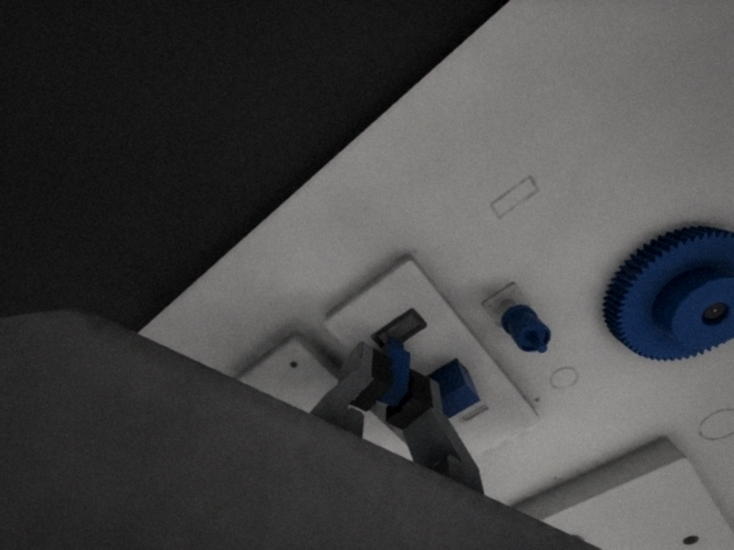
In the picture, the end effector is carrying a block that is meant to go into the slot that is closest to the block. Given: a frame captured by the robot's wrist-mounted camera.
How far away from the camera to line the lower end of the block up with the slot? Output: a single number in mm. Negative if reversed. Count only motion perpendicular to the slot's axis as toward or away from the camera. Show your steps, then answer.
Leading end at (386,353), slot at (399,330)
Gap along the axis ≈ 3.1 mm
Pushed straight in, it lands at (386,349)
Its miss has a component of 17.0 px away from the camera
Scale that way ≈ 1.82 px/mm
Offset = 17.0 / 1.82 = 9.3 mm
=> -9.3
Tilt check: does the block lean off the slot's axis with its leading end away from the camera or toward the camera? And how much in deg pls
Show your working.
Leading end at (386,353)
20 mm back along its center line: (390,383)
If it were straight, that would be at (389,383)
The difference has a component of 0.2 px away from the camera
At about 1.97 px/mm, that's 0.2 / 1.97 = 0.1 mm
Its rear end leans asin(0.1 / 20) = 0° that way
=> 0°
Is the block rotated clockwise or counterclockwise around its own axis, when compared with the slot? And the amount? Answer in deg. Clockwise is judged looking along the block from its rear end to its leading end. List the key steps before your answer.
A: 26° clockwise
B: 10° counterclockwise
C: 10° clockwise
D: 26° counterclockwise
Across its leading end, its midline runs from (380,350) to (393,355)
Matched to the slot, that would run from (382,348) to (391,357)
So it's rolled about 26° counterclockwise
=> D
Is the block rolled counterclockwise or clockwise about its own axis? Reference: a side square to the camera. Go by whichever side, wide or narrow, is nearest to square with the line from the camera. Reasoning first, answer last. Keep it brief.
Across its leading end, its midline runs from (380,350) to (393,355)
Square to the camera, that would run from (379,354) to (394,352)
So it's rolled about 32° clockwise
=> Clockwise
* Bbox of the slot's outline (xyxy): [377, 313, 421, 347]
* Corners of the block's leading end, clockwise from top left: (389,335), (402,340), (384,370), (371,365)
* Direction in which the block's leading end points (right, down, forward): [-0.01, -0.38, 0.92]
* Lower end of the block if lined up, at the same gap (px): (399,334)
